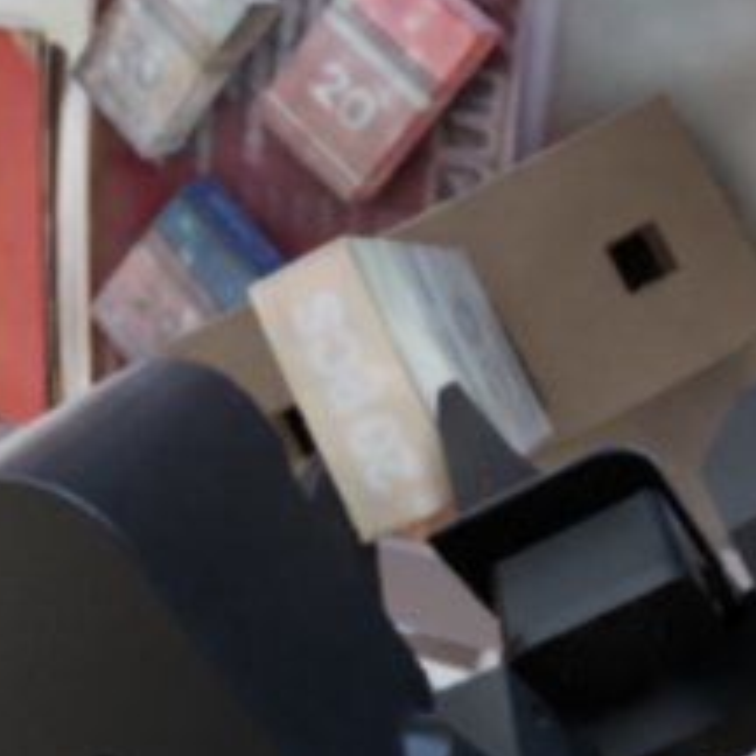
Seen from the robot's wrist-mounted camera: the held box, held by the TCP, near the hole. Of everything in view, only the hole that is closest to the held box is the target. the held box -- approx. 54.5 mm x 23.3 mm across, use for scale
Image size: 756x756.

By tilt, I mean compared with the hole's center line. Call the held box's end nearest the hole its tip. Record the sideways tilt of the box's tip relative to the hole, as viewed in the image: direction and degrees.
Right, 13.3°

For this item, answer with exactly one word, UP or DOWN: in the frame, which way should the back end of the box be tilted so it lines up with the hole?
UP

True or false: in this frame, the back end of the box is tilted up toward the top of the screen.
False

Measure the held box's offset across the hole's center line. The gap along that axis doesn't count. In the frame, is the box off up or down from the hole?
down

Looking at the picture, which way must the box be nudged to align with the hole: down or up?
Up
